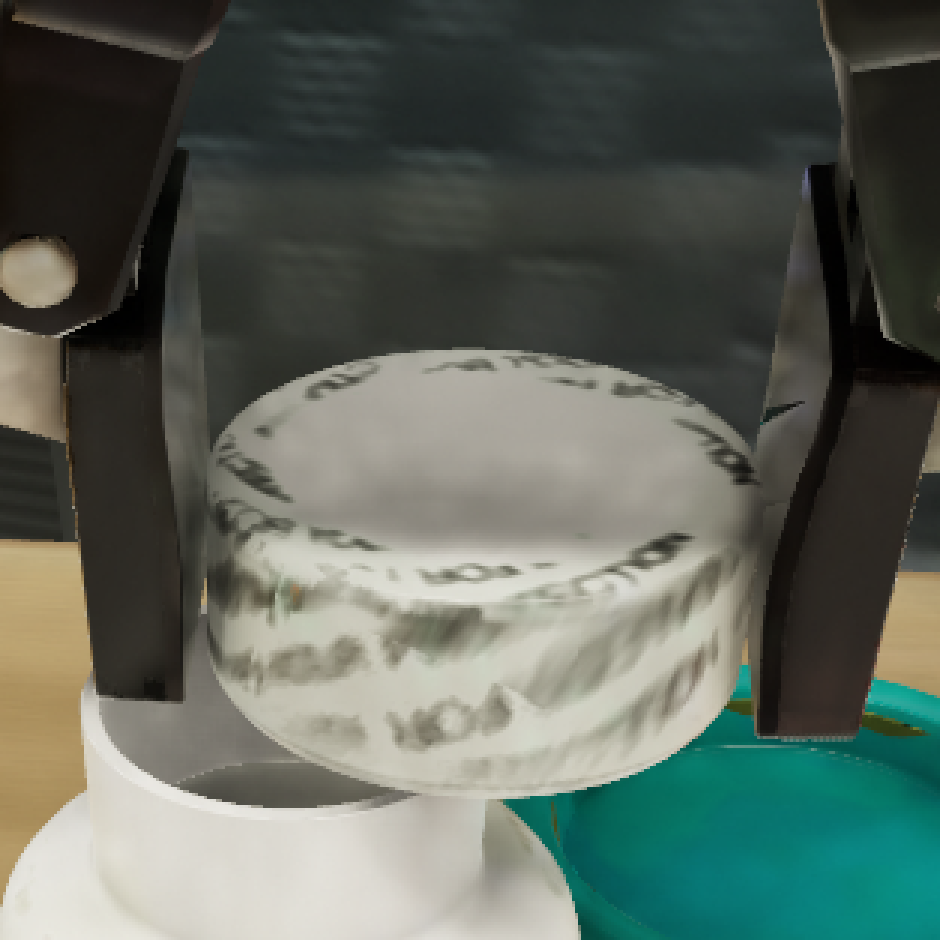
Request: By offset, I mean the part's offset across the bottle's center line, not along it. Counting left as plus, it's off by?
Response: -13.3 mm
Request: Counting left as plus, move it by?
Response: 13.3 mm
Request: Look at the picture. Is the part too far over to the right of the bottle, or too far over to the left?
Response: right
